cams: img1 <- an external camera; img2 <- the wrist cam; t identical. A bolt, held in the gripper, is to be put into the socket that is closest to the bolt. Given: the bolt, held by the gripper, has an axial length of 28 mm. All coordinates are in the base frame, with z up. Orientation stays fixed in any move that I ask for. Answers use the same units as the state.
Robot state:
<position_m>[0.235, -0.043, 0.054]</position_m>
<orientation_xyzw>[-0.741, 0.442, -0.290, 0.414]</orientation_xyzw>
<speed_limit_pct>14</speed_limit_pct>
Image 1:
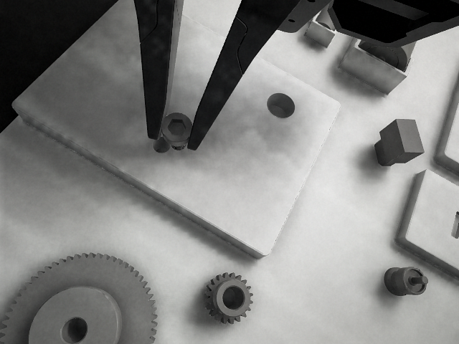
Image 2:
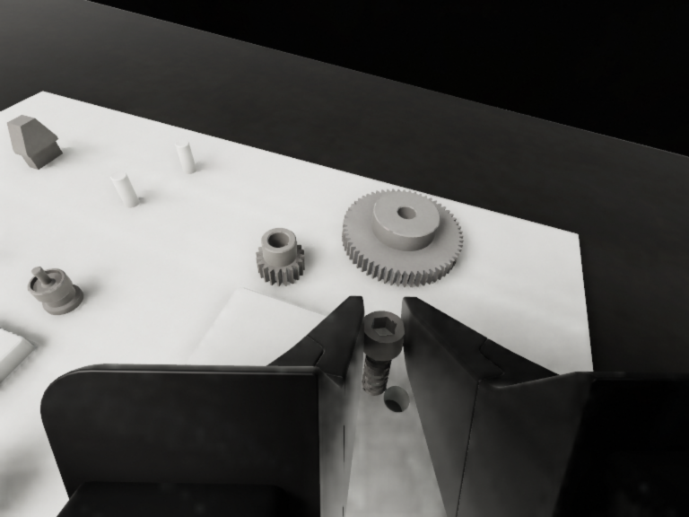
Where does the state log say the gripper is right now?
[0.235, -0.043, 0.054]

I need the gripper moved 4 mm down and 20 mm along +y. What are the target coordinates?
[0.235, -0.023, 0.050]
